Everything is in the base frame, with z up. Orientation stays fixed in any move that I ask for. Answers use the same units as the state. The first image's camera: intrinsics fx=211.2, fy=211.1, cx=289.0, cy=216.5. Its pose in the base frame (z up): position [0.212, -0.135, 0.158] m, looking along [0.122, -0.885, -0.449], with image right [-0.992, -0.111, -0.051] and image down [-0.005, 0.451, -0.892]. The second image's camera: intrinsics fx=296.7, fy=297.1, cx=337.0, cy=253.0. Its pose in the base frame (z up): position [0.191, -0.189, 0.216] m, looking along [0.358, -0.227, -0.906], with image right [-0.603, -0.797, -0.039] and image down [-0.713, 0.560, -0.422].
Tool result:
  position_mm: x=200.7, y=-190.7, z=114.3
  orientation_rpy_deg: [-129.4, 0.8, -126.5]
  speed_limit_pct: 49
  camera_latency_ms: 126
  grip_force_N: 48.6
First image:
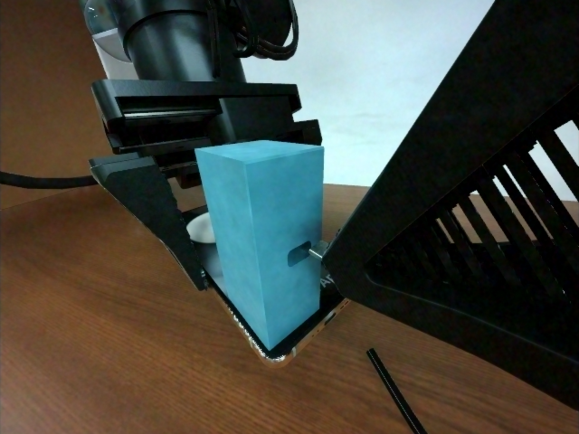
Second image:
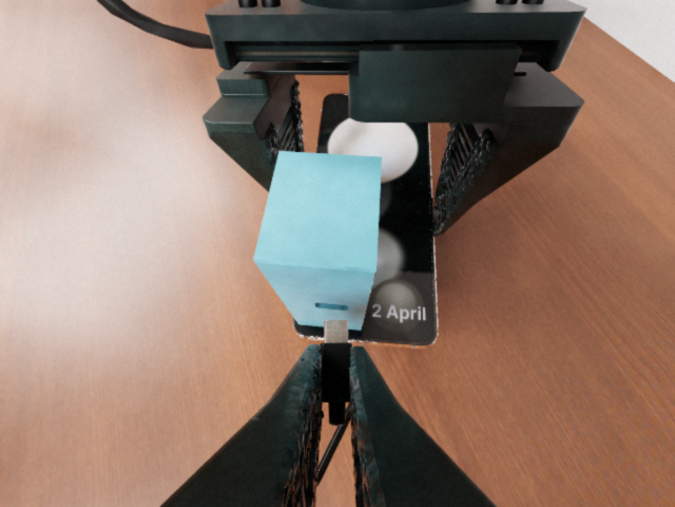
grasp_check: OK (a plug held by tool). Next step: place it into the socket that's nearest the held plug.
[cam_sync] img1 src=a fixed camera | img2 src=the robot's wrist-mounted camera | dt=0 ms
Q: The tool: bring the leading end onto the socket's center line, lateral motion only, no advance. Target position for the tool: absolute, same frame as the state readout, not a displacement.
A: x=202.3, y=-189.0, z=109.1
